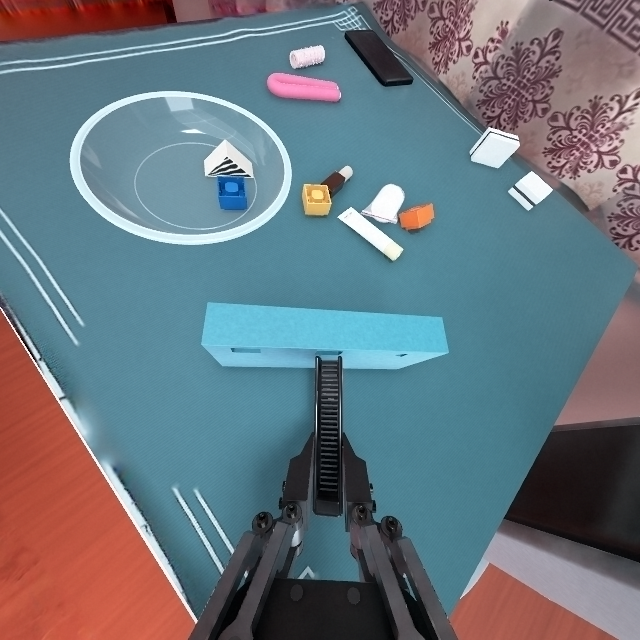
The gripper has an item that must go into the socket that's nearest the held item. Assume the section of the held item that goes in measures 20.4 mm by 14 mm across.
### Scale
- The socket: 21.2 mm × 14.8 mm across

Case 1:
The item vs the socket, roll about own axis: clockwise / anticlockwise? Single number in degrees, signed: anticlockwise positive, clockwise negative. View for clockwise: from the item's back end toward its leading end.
+20
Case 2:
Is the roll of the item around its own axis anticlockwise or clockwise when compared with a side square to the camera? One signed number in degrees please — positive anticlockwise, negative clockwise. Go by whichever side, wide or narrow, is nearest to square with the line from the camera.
+6
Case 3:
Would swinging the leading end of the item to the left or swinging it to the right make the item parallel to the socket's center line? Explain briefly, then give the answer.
Leading end at [329, 356]
50 mm back along its center line: [328, 424]
If it were straight, that would be at [331, 425]
The difference has a component of 2.3 px to the left
At about 1.38 px/mm, that's 2.3 / 1.38 = 1.7 mm
Its back end leans asin(1.7 / 50) = 2° that way, so its leading end points to the right
Answer: left
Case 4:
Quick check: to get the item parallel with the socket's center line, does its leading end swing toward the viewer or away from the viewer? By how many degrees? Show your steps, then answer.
If it were straight, the item would be seen about 79° from end-on
It's seen about 84° from end-on
Its back end leans 84 - 79 = 5° away from the viewer, so its leading end points toward the viewer
Answer: away, 5°
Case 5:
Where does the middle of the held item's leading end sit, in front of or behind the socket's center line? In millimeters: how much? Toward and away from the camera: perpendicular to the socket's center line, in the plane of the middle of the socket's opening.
Can't tell exactly from this view: somewhere between 18.0 mm in front and 2.0 mm in front. A closer look or another angle would help.
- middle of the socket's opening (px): [328, 353]
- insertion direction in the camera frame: [-0.02, -0.94, 0.34]
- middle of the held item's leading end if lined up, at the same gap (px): [328, 357]
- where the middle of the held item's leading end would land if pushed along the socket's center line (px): [329, 352]
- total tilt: 6°
